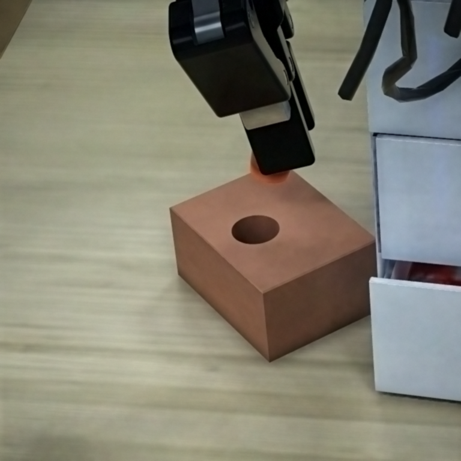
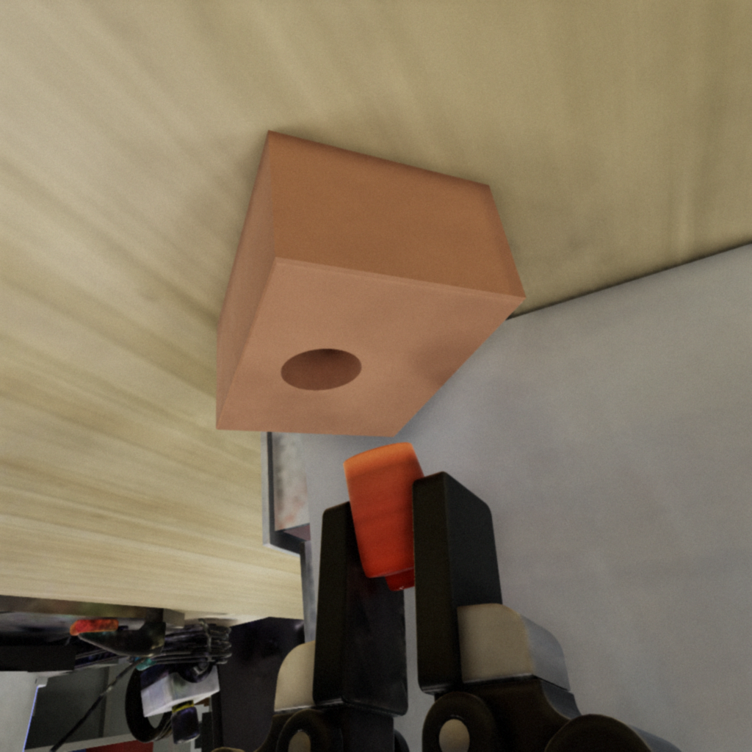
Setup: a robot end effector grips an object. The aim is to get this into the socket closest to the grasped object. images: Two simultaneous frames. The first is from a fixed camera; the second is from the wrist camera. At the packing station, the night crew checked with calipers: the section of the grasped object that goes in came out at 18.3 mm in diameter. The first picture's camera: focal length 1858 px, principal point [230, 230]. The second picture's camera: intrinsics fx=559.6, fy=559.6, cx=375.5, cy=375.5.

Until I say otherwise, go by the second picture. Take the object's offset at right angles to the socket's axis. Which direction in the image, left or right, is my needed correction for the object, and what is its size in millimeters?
Left, 10.3 mm
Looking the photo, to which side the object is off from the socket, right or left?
Right
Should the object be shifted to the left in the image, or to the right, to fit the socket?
It should be shifted to the left.
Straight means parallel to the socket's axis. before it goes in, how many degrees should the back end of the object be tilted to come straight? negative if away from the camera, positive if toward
+12.3°
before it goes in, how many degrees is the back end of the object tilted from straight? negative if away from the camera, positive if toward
-12.3°
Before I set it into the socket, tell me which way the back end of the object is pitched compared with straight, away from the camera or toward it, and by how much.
Away from the camera by 12.3°
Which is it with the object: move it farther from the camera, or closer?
Move it closer to the camera, 1.3 mm.
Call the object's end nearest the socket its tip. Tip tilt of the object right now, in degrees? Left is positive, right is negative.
+8.4°
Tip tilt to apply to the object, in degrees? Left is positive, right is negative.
-8.4°
